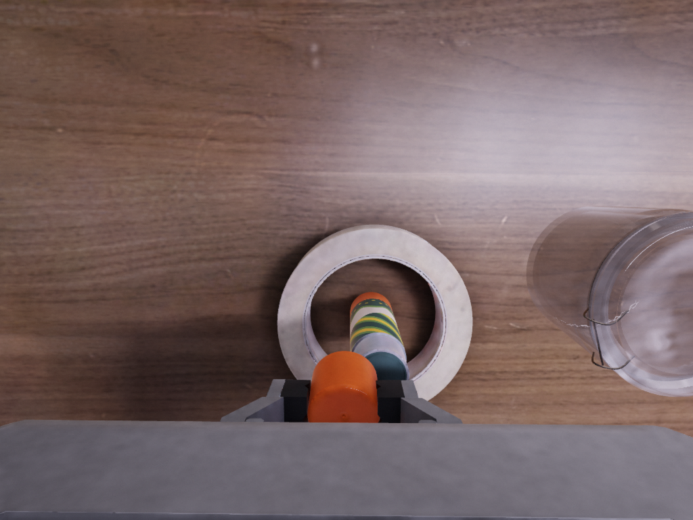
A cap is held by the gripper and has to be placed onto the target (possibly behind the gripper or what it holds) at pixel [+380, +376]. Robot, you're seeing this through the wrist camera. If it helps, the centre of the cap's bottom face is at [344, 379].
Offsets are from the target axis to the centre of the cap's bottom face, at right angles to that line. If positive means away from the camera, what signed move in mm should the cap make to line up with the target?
+3 mm
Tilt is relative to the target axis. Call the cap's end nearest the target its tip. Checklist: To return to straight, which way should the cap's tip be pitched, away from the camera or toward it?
The tip should be pitched 8° away from the camera.
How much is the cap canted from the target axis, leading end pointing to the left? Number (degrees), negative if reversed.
-1
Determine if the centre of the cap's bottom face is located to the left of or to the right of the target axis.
Left
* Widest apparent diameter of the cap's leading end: 65 px
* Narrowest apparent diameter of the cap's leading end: 56 px
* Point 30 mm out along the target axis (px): [386, 411]
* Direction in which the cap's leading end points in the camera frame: [0.01, -0.31, 0.95]
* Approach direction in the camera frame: [0.01, -0.17, 0.99]
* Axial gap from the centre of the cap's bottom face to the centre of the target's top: 0.008 m
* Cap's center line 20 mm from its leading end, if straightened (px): [344, 402]
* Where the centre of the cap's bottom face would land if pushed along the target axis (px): [344, 371]
